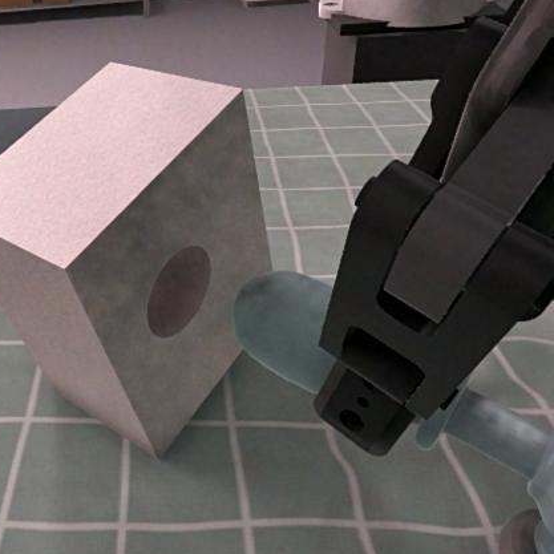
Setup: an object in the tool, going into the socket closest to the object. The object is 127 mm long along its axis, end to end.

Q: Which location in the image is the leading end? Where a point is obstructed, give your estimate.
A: (239, 295)
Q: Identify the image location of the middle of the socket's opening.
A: (180, 292)
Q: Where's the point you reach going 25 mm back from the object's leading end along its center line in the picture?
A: (309, 332)
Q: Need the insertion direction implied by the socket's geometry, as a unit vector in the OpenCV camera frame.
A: [-0.74, -0.32, 0.60]
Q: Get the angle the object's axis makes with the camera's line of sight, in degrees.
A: 68
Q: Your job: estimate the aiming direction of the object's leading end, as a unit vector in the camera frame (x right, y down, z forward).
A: [-0.74, -0.41, 0.53]
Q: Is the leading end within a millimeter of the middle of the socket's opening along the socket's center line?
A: No
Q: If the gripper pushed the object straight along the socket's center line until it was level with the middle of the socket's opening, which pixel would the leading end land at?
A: (203, 280)
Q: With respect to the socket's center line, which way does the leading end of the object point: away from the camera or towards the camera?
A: Towards
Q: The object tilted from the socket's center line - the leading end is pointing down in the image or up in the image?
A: Up
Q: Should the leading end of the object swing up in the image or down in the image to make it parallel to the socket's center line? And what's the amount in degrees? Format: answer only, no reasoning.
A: 5° down
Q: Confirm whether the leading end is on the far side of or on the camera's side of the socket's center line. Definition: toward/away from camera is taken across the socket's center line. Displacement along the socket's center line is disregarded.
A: Far side
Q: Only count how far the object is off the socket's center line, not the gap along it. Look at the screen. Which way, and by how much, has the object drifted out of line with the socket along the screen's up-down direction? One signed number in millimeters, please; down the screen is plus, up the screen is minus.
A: -6.6 mm
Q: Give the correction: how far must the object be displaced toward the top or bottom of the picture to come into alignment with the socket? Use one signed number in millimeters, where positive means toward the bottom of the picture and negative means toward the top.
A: +6.6 mm
